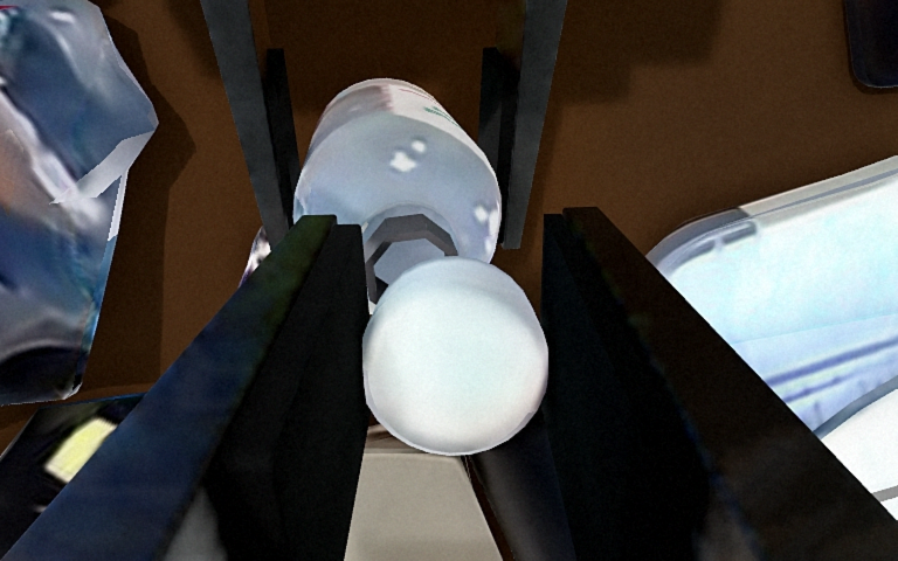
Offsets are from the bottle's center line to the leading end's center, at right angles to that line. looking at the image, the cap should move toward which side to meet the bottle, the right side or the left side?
the left side
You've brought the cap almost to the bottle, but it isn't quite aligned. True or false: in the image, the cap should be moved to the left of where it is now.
True
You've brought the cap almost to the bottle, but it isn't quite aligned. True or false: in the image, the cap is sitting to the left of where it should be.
False
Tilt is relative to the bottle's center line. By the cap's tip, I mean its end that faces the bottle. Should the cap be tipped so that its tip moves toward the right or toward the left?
Its tip should move toward the left.
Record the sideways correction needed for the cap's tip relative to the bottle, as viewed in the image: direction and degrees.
Left, 6°
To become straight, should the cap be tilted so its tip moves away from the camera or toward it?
It should be tilted so its tip moves toward the camera.
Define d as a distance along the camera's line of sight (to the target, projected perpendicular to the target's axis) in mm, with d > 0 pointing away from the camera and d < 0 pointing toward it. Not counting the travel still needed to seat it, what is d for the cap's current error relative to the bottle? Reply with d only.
-1.9
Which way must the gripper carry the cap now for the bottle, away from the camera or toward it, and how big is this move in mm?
Away from the camera, 1.9 mm.
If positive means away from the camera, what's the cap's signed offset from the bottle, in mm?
-1.9 mm
